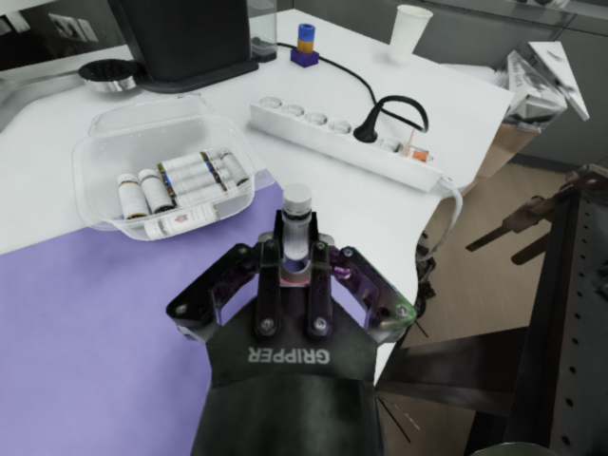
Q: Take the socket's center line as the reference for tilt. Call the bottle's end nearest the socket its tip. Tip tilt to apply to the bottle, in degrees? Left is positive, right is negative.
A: +4°
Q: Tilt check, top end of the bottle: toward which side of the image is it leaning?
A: Left
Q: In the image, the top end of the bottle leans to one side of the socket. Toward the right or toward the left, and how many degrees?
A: Toward the left, 4°
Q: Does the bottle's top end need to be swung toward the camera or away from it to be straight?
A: The top end needs to be swung toward the camera.
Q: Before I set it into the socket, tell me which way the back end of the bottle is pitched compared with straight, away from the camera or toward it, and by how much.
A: Away from the camera by 6°
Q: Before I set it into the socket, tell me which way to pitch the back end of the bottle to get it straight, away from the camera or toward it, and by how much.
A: Toward the camera by 6°
